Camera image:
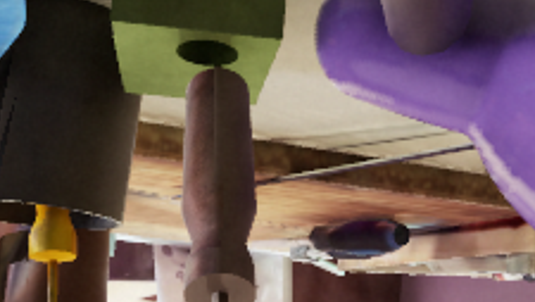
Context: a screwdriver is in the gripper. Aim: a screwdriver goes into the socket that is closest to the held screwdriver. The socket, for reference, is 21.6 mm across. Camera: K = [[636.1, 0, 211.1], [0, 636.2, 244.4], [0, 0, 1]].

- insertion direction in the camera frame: [0.08, -0.99, 0.11]

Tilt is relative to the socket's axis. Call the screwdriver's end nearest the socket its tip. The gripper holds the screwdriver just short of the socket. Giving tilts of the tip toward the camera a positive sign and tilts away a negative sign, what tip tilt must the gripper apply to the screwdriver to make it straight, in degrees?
+35°

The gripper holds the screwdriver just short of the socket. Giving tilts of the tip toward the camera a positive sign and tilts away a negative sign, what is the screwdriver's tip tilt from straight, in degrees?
-35°
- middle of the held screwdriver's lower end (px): [217, 87]
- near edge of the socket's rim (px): [208, 40]
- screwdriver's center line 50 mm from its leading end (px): [218, 191]
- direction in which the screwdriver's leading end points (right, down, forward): [0.00, -0.75, 0.66]

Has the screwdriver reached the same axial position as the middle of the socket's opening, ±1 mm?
no
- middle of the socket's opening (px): [207, 53]
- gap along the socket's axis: 12.5 mm
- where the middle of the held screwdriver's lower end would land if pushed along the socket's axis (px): [220, 52]
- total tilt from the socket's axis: 35 deg
